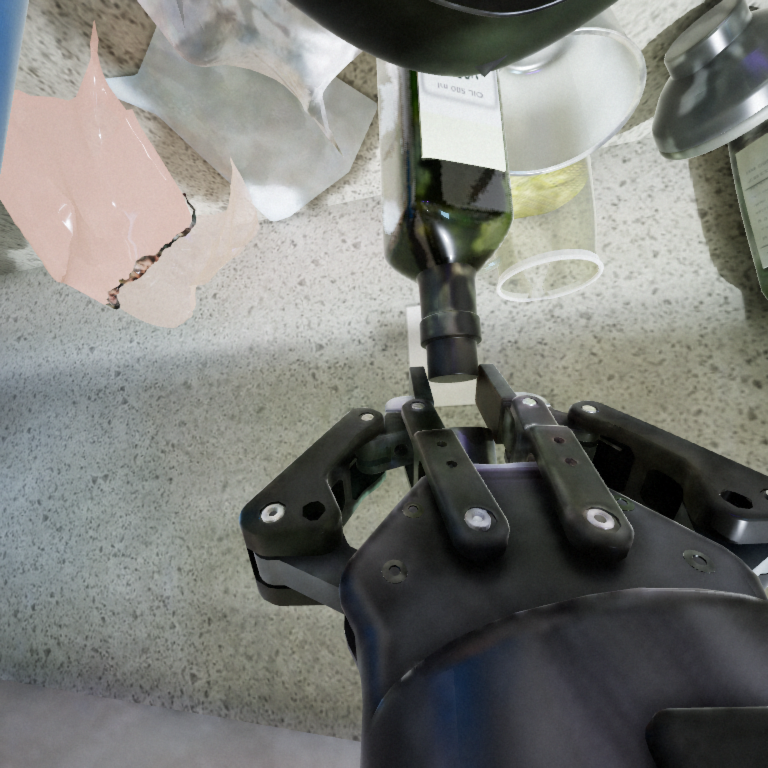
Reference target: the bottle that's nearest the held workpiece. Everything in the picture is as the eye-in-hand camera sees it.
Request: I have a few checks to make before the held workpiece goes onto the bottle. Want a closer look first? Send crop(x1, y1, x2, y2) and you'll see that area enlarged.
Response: crop(360, 340, 500, 480)
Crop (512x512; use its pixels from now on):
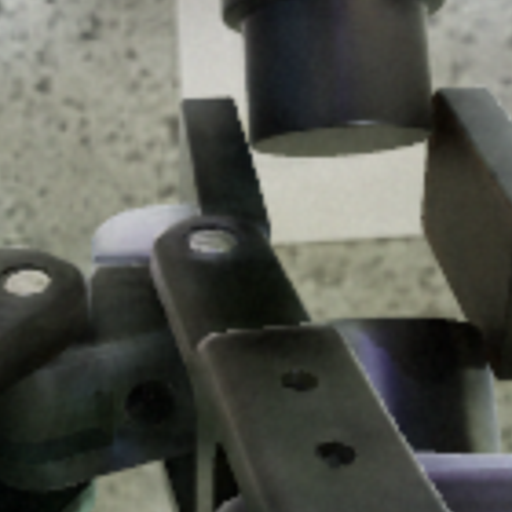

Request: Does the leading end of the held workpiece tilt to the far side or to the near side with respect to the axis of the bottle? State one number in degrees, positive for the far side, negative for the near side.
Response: +7

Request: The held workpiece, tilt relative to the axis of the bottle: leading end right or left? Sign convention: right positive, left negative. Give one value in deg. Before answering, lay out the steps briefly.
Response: Leading end at (357, 336)
10 mm back along its center line: (365, 420)
If it were straight, that would be at (363, 420)
The difference has a component of 1.2 px right
At about 8.52 px/mm, that's 1.2 / 8.52 = 0.1 mm
Its tail end leans asin(0.1 / 10) = 1° that way, so its leading end points left
Answer: -1
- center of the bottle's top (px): (341, 142)
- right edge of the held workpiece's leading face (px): (485, 329)
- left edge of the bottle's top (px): (248, 149)
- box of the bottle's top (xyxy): [248, 124, 436, 158]
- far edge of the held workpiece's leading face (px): (359, 353)
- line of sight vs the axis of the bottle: 80°
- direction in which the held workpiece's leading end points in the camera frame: [-0.02, -0.96, 0.29]
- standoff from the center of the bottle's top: 26.1 mm
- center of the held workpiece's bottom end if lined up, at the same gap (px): (355, 338)
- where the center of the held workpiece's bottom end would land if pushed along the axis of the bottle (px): (342, 126)
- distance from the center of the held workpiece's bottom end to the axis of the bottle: 12.0 mm
